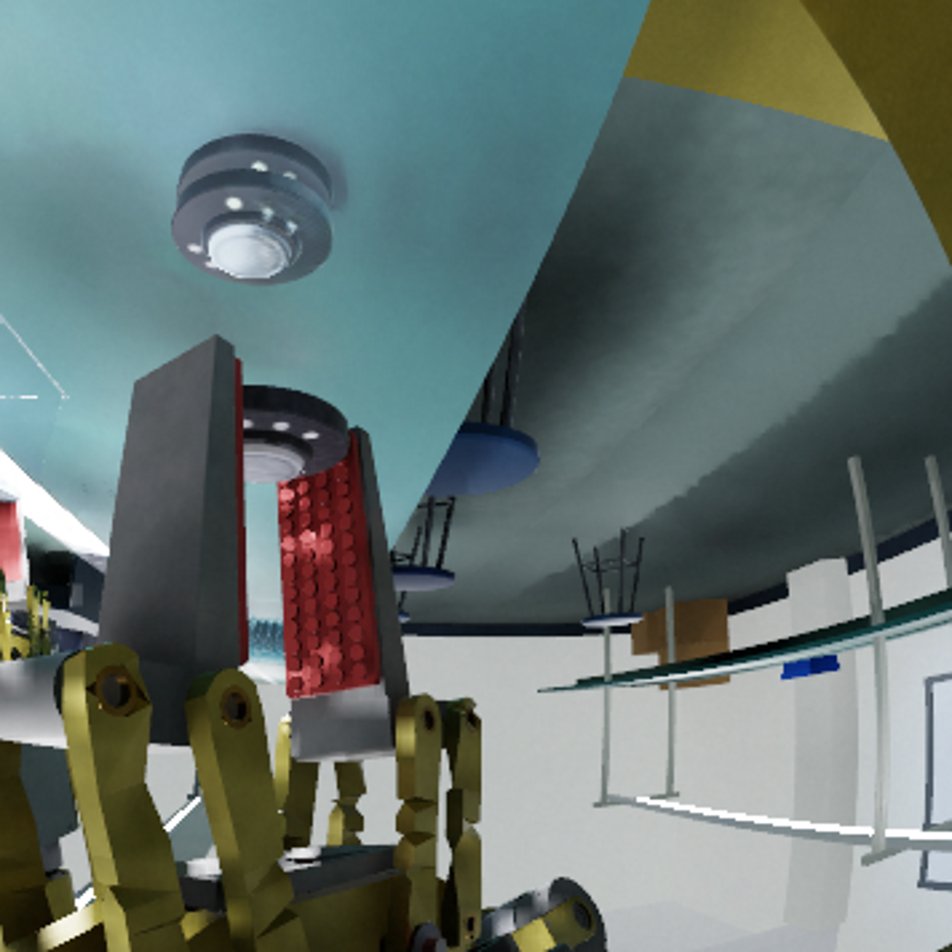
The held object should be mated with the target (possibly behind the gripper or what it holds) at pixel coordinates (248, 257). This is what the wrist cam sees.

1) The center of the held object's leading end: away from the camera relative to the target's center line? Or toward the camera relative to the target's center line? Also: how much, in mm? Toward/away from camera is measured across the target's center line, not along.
Away, 10.2 mm
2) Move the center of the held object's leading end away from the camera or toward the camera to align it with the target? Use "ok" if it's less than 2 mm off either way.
Toward
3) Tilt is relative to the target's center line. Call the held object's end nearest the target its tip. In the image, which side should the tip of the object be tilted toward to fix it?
Right
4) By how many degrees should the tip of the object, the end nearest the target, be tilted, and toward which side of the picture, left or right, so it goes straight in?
2° to the right
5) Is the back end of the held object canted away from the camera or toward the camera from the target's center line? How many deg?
Toward, 3 deg
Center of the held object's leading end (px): [260, 425]
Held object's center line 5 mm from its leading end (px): [259, 447]
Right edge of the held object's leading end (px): [347, 431]
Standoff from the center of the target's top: 34.6 mm
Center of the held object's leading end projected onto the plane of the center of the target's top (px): [275, 286]
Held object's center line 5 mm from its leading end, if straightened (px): [258, 448]
